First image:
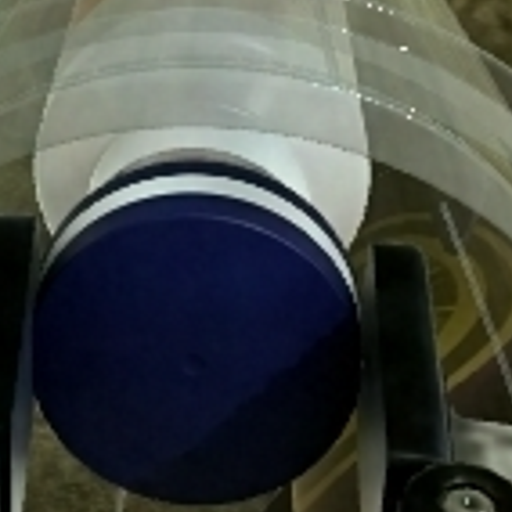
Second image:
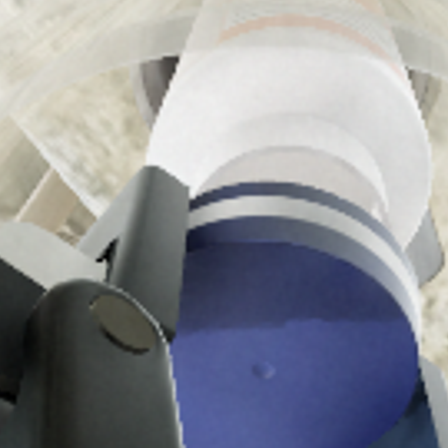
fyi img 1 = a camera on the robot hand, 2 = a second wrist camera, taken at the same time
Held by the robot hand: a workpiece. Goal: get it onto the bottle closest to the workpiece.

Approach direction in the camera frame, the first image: [0.09, -0.34, 0.93]
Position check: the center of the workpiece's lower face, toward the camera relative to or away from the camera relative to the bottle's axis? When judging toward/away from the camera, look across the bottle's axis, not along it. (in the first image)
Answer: Toward
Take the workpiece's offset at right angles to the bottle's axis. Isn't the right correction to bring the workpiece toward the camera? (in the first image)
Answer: No
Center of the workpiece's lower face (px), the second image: (272, 307)
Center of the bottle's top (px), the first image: (195, 251)
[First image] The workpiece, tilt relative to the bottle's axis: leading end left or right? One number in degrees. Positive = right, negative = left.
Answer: 0
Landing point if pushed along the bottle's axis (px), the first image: (199, 237)
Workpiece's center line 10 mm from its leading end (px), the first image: (194, 349)
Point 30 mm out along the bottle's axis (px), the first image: (187, 389)
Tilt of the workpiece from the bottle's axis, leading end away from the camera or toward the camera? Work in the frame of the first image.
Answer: Away
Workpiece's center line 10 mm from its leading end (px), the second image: (265, 353)
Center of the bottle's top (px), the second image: (287, 240)
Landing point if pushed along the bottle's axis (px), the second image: (275, 248)
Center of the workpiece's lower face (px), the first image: (196, 305)
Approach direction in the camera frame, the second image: [0.14, -0.36, 0.92]
